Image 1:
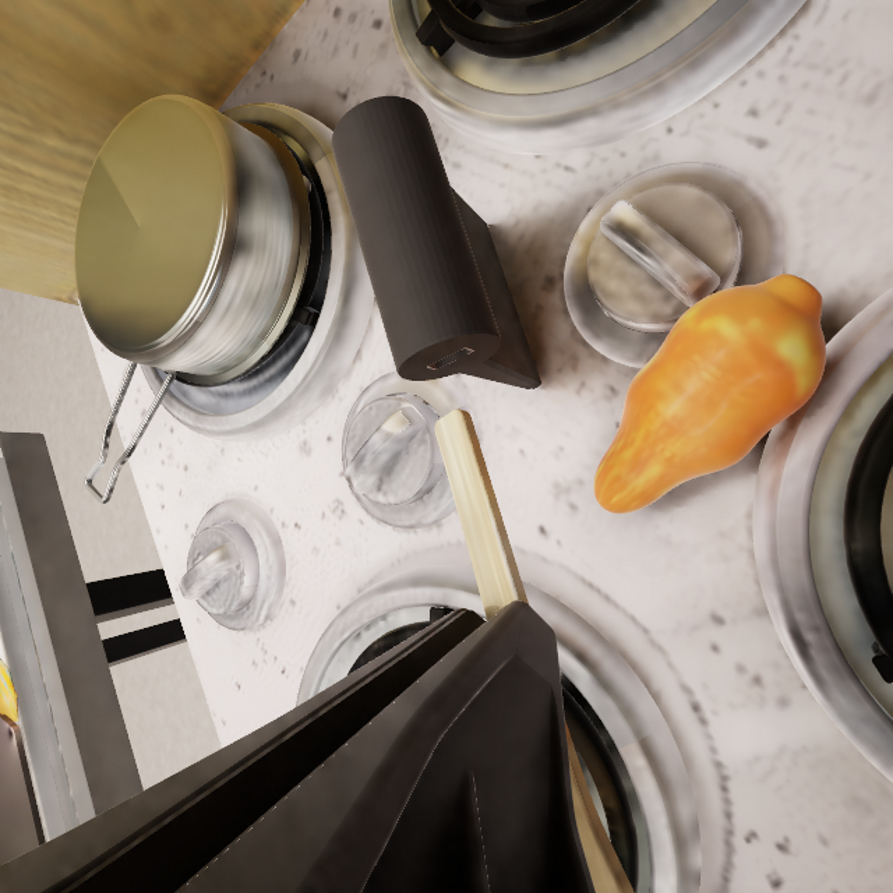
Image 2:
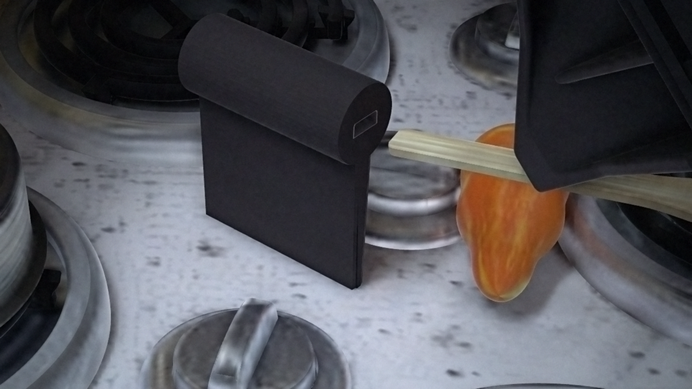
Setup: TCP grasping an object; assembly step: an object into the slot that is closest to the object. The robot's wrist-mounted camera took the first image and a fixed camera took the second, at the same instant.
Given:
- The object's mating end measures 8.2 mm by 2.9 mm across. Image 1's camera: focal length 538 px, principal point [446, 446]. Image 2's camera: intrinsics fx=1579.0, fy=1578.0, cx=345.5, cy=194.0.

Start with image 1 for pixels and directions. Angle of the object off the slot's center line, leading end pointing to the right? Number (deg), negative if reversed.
0

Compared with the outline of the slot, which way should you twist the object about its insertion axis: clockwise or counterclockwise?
Twist it clockwise.

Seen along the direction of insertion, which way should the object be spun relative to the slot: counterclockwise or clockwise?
It should be spun clockwise.

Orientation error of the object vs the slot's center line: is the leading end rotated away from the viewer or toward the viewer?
away
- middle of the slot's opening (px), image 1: [450, 359]
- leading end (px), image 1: [449, 416]
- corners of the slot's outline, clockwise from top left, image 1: [427, 366], [464, 348], [472, 351], [436, 369]
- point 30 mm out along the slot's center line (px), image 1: [492, 495]
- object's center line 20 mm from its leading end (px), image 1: [476, 506]
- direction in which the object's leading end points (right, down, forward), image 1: [-0.25, -0.89, 0.38]
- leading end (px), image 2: [395, 140]
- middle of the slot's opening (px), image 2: [365, 124]
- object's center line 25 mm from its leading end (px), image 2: [481, 157]
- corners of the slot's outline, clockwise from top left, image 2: [354, 124], [376, 110], [376, 123], [354, 137]
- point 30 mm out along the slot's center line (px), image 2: [460, 166]
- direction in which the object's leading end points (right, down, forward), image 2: [-0.82, -0.18, 0.54]
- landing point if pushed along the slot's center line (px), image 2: [357, 124]
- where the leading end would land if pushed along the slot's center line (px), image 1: [433, 364]

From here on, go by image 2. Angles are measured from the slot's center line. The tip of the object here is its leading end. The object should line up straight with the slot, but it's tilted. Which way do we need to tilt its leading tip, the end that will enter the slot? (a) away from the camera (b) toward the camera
b
